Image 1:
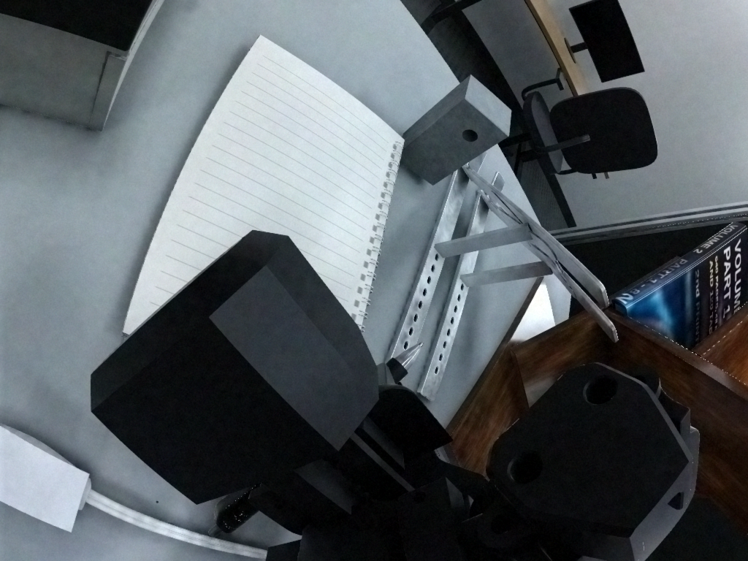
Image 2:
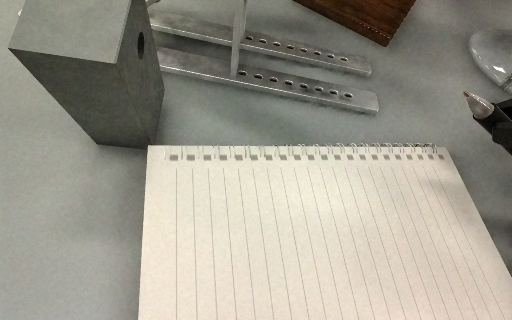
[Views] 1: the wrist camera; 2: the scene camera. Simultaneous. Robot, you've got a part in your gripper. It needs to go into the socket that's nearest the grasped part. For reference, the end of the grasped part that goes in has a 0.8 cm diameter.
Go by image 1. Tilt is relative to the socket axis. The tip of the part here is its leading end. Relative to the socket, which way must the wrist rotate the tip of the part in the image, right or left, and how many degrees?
Left, 28 degrees

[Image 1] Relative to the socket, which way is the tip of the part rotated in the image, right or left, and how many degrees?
Right, 28 degrees

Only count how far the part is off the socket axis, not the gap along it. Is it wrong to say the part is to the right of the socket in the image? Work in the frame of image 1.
No

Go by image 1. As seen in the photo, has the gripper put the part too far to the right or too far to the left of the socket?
It has put it too far to the right.
